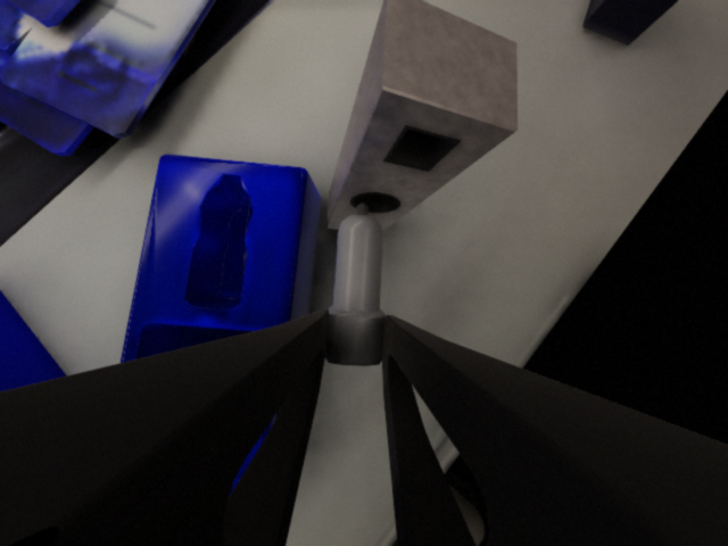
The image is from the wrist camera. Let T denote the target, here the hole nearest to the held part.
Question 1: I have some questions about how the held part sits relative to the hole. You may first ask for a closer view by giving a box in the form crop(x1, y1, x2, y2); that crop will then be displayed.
crop(240, 190, 470, 420)
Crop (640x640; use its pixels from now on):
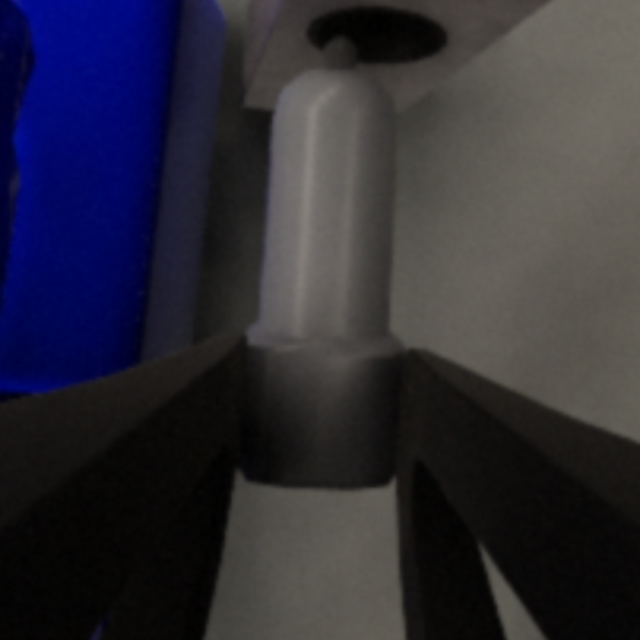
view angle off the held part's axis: 72°
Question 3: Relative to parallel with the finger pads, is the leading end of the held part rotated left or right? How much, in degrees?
2° left
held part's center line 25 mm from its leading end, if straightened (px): [330, 208]
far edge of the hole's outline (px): [373, 61]
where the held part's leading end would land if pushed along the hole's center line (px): [342, 15]
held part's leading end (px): [341, 37]
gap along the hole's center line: 3.4 mm
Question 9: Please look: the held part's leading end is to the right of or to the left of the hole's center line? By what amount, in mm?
5.3 mm left
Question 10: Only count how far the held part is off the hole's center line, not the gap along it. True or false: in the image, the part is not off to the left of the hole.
False
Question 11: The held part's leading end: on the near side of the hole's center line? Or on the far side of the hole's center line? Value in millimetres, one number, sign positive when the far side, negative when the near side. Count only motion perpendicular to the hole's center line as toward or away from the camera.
-7.5
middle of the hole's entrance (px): [376, 38]
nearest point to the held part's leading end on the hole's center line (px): [375, 59]
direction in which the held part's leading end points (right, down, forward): [0.06, -1.00, 0.02]
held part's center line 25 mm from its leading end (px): [331, 210]
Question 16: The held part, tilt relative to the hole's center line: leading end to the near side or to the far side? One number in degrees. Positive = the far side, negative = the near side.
-5
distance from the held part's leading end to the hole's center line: 9.2 mm
